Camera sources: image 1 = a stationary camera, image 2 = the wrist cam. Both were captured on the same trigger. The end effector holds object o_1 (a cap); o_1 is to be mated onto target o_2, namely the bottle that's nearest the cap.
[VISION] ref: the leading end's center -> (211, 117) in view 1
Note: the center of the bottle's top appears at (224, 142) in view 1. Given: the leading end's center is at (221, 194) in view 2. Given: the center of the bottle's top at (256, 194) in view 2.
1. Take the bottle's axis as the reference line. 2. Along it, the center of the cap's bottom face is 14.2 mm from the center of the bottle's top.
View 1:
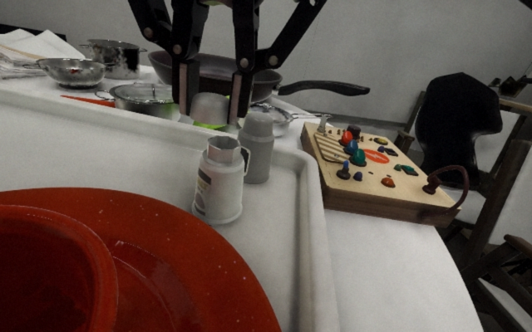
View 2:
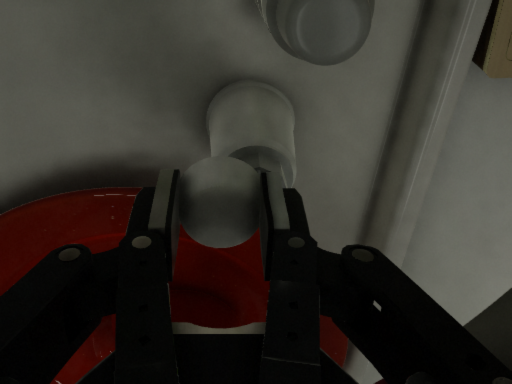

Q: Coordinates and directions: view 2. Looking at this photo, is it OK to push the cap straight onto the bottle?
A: No. Shift the cap 13.6 mm right and 10.6 mm away from the camera. Then guide it straight on.
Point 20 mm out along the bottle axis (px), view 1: (227, 118)
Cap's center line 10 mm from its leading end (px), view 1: (212, 104)
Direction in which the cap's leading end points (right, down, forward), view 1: [-0.19, 0.86, 0.48]
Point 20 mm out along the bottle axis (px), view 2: (259, 225)
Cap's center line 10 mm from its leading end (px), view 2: (221, 210)
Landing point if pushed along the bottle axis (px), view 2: (221, 173)
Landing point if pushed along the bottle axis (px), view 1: (210, 134)
